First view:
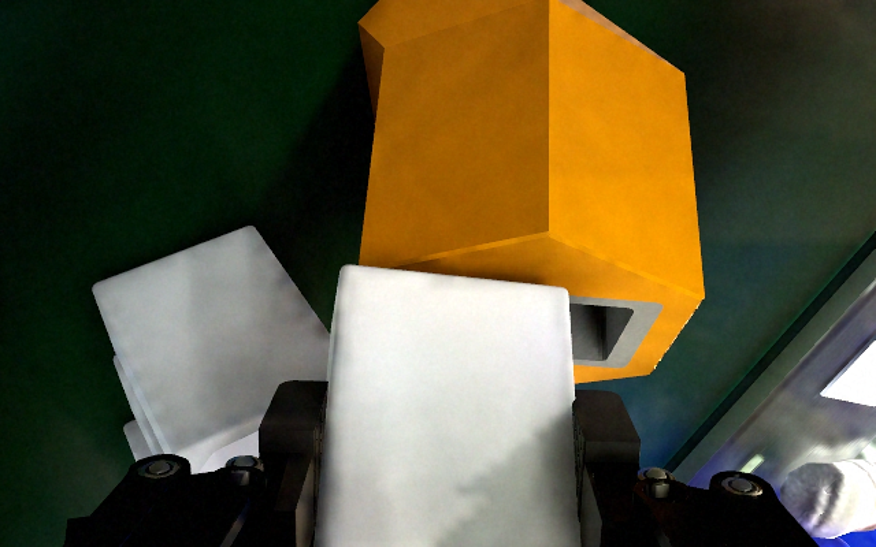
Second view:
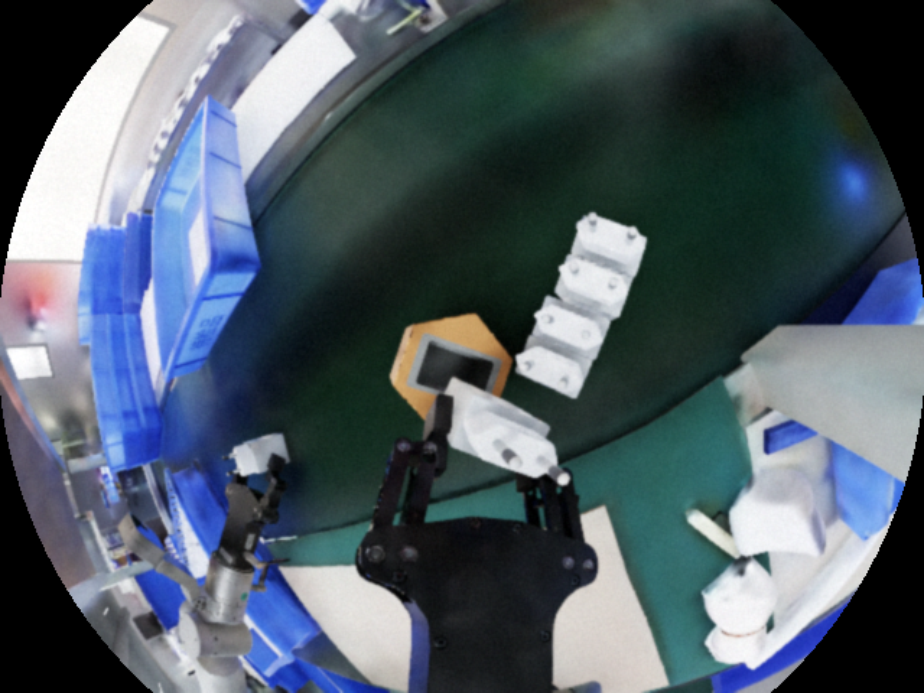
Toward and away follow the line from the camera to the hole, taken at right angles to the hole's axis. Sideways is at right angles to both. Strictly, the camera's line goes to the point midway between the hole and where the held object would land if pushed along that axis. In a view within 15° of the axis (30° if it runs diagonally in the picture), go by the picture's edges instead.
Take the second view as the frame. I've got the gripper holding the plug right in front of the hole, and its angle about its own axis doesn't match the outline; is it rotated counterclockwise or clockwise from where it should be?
It's rotated 7° clockwise from where it should be.

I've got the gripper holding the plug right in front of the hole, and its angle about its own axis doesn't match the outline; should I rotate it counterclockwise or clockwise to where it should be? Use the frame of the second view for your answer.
Rotate it 7° counterclockwise.

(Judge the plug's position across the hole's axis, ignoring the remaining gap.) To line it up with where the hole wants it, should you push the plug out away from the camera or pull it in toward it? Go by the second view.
Pull in

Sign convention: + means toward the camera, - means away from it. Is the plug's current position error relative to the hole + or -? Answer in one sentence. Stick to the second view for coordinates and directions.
The error is -.

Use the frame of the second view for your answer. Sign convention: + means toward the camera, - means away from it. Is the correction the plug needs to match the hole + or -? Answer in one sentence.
The correction is +.

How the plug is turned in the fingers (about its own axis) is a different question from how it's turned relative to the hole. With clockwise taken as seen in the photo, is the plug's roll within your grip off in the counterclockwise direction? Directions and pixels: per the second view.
No

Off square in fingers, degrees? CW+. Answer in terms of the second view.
+9°

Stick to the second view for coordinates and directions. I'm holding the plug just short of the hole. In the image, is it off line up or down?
down

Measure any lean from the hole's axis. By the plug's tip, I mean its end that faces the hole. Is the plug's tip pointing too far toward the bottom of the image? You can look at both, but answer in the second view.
No

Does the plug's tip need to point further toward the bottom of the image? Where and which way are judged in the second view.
Yes

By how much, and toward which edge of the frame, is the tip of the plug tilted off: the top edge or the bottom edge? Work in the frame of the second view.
3° toward the top edge

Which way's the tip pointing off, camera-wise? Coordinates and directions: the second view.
Away from the camera.

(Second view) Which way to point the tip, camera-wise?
Toward the camera.

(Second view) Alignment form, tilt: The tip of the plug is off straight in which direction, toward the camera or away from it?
The tip is off straight by 2° away from the camera.
